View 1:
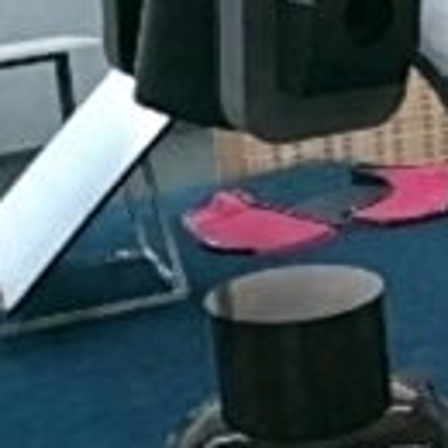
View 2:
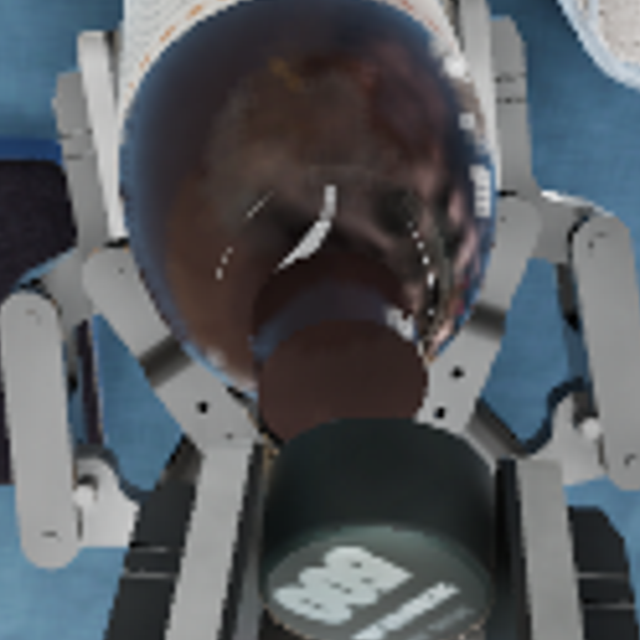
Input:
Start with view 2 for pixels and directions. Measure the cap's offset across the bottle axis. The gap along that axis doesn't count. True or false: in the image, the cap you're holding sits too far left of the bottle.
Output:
False
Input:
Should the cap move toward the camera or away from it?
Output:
away
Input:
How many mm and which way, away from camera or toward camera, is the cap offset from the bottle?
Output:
3.6 mm toward the camera.
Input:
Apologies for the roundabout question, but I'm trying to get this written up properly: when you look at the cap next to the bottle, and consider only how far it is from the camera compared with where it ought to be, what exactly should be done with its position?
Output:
Move it farther from the camera
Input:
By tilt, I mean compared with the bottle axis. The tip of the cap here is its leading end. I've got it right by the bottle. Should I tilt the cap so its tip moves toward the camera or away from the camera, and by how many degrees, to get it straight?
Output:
Tip away from the camera, 10°
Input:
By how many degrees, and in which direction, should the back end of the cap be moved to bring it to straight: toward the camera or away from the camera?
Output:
10°, toward the camera
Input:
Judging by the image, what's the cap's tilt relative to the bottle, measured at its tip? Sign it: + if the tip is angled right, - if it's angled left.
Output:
11°
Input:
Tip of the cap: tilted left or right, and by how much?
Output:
Right by 11°
